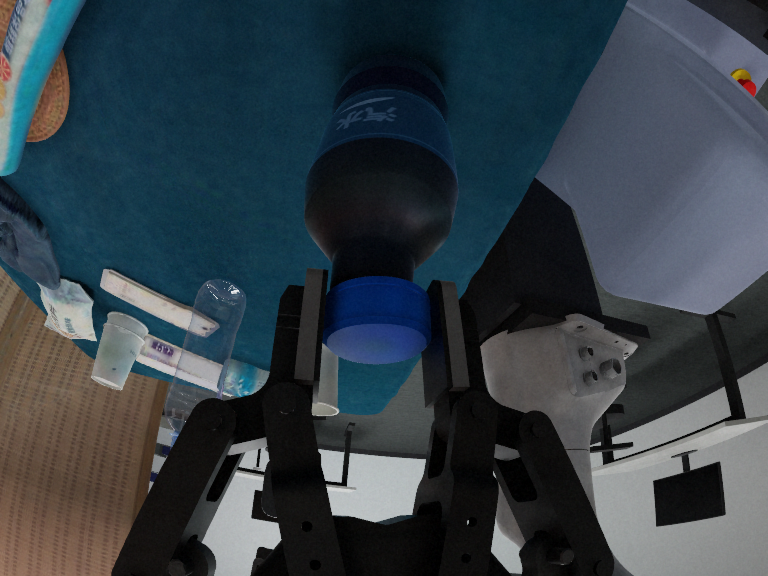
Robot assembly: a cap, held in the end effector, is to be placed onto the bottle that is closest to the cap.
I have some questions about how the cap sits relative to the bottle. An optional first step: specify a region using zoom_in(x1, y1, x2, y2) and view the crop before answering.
zoom_in(290, 240, 460, 410)
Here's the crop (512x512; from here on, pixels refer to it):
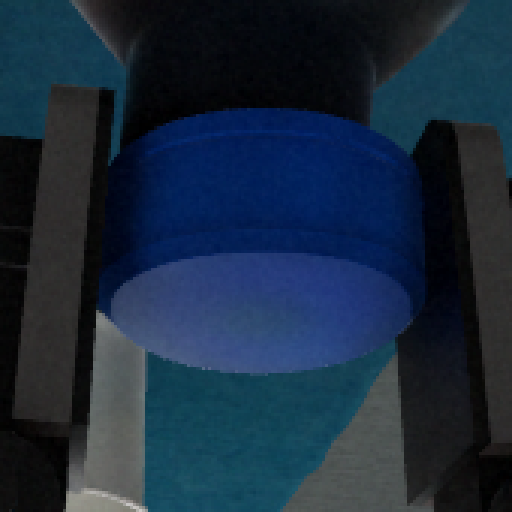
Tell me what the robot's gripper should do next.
Tilt the cap's tail end 5 degrees left, pivoting on its leading end. Move the cap 2.4 mm left and 2.0 mm away from the camera. Then push it straight on.
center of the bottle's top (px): [241, 176]
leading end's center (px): [262, 194]
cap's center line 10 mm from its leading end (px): [263, 276]
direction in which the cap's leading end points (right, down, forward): [-0.02, -0.83, 0.56]
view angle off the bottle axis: 58 degrees
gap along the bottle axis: 3.3 mm
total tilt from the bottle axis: 5 degrees
